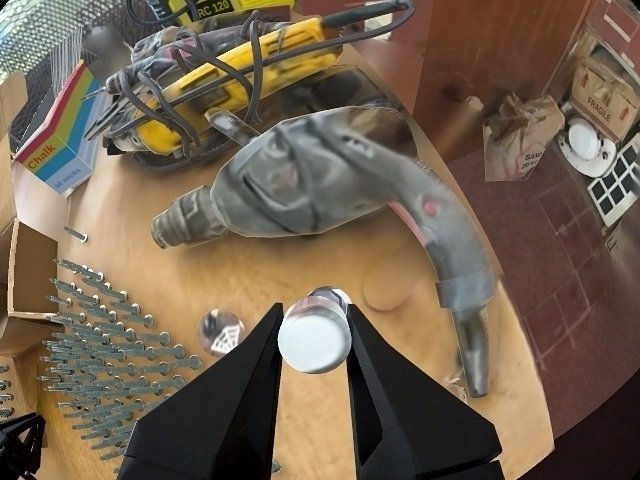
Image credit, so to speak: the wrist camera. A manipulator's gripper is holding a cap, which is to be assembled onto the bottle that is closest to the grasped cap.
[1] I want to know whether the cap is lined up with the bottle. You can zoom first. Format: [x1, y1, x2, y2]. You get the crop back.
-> [230, 270, 370, 410]
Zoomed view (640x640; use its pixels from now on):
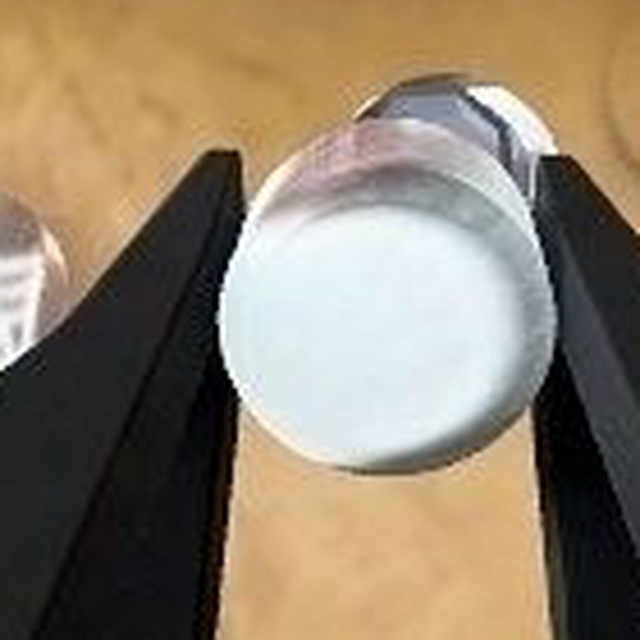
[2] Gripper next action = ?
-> Swing the cap's tail end 6 degrees left and 20 degrees toward the top of the picture, pivoting on its lower end. Shift the cap 0.014 m toward the top of the picture. Then push it straight on.
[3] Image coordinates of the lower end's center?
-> [389, 261]
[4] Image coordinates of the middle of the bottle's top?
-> [429, 165]
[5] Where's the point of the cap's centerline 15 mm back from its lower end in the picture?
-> [387, 314]
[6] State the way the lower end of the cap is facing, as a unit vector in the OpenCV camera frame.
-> [0.00, 0.03, 1.00]
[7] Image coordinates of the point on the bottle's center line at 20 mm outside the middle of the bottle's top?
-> [413, 141]
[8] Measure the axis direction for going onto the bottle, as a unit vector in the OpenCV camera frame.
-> [0.10, 0.36, 0.93]
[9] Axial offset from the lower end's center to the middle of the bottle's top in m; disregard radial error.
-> Unclear when looking along the axis: roughly 0.035 to 0.051 m. A side view would help.
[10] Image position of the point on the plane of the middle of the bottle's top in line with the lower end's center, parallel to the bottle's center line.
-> [425, 277]
